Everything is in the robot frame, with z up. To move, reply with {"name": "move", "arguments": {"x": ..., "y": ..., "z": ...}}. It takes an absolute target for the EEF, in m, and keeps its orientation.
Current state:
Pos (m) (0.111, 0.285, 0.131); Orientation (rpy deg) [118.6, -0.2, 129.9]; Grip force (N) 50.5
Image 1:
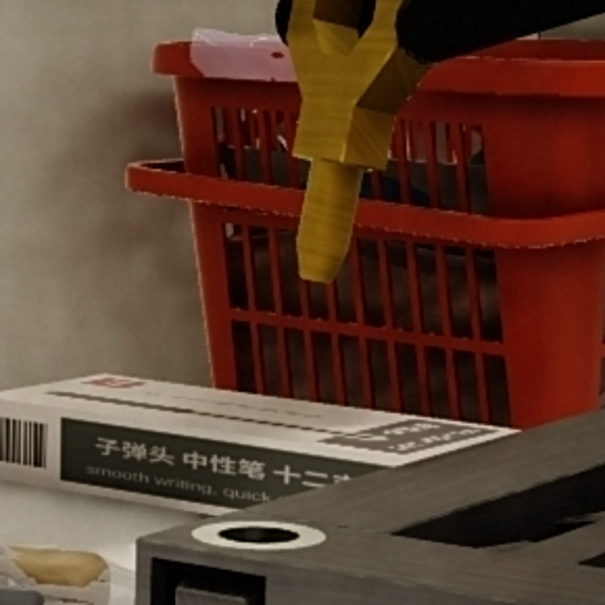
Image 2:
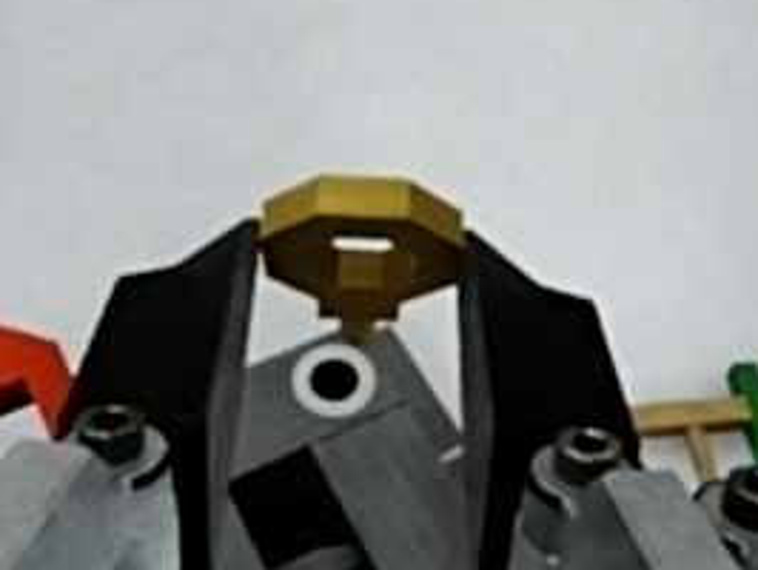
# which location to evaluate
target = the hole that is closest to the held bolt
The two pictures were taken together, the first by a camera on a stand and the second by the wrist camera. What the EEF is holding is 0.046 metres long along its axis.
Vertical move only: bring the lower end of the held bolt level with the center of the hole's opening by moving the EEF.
{"name": "move", "arguments": {"x": 0.111, "y": 0.285, "z": 0.103}}

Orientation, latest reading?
[118.6, -0.2, 129.9]
